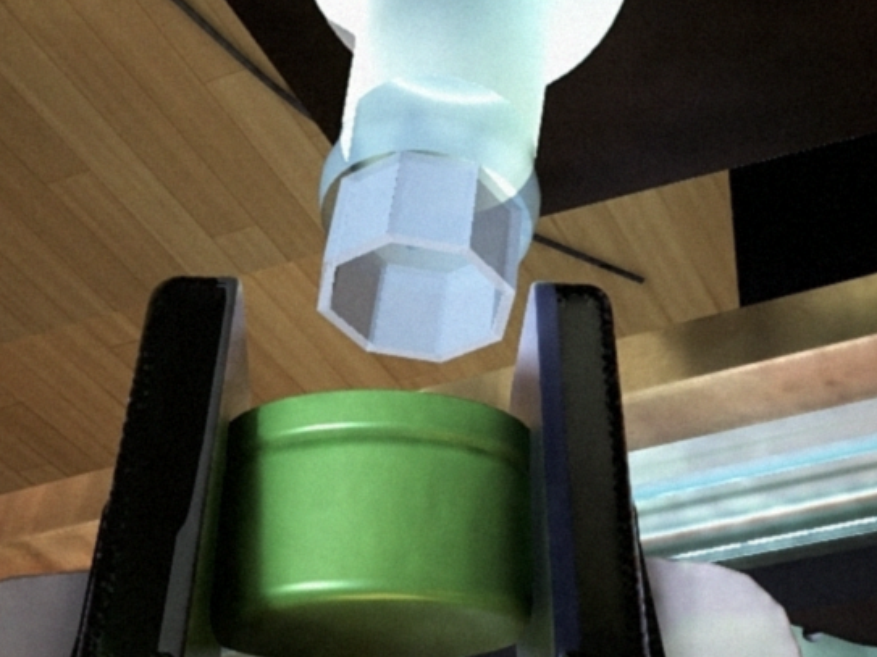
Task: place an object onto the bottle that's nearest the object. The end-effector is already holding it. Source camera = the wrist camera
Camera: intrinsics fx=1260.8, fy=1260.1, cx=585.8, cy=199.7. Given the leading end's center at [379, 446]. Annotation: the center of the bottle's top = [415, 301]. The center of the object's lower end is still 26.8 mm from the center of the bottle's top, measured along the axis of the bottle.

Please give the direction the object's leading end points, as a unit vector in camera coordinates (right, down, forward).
[-0.04, -0.86, 0.50]

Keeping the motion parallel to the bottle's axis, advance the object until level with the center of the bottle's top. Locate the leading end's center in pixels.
[415, 222]

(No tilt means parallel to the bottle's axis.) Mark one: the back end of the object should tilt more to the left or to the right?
left

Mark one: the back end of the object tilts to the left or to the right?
right

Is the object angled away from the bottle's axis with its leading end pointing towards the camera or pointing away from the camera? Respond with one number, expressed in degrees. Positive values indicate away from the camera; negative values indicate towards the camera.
-13

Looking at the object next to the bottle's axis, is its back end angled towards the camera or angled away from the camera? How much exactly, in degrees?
Away, 13°

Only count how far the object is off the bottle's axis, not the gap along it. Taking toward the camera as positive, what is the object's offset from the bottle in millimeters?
12.7 mm

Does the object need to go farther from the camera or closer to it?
Farther from the camera, by 12.7 mm.

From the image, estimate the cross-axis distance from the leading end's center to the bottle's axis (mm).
12.8 mm
